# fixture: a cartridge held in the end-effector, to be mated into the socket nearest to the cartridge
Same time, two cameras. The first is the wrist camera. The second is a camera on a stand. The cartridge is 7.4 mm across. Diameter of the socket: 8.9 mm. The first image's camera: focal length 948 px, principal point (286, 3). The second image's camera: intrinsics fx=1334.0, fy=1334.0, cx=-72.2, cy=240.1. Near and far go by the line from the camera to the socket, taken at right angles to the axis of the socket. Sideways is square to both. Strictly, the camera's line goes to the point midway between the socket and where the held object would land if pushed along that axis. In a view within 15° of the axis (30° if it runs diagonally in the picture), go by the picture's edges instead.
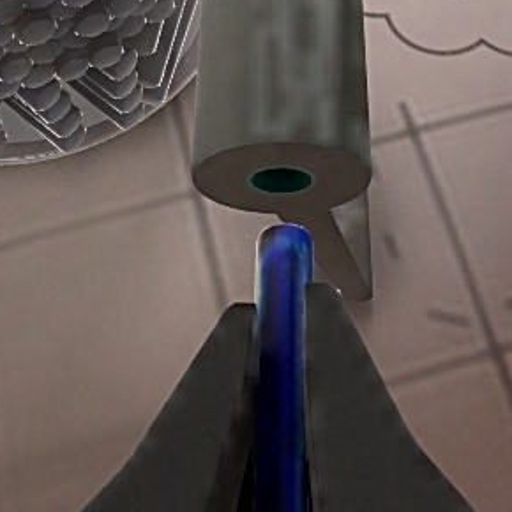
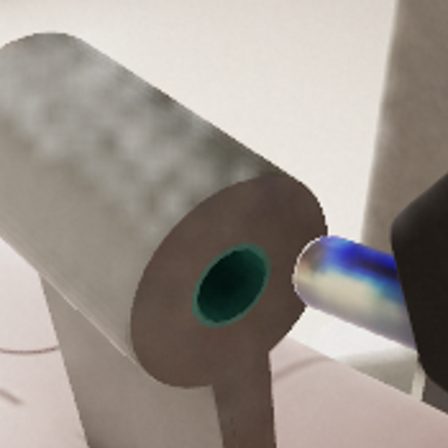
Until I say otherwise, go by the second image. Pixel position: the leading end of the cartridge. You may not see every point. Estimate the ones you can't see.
(319, 270)
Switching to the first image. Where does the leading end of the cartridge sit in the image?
(284, 237)
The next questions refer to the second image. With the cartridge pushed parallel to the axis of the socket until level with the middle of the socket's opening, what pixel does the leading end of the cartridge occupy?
(244, 216)
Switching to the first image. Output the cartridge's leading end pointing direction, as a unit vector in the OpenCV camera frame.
[0.00, -0.66, 0.75]
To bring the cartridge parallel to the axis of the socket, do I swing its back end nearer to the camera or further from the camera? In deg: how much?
14 degrees further
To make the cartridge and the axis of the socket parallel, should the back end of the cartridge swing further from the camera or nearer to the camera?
Further
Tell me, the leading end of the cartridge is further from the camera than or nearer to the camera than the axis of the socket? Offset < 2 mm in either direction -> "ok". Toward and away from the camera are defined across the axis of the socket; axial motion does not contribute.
Nearer
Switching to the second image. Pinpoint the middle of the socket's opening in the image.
(231, 286)
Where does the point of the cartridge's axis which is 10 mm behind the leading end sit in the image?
(395, 298)
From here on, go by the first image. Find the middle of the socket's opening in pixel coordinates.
(281, 180)
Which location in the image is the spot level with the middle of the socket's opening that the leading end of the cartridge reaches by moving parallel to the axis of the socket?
(284, 155)
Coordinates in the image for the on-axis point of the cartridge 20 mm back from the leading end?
(284, 383)
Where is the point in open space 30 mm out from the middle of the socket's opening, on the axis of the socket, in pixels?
(280, 398)
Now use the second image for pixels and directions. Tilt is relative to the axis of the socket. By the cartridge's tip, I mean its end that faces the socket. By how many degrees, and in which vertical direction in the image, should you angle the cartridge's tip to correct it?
11° up
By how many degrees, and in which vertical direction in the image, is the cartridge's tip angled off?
11° down
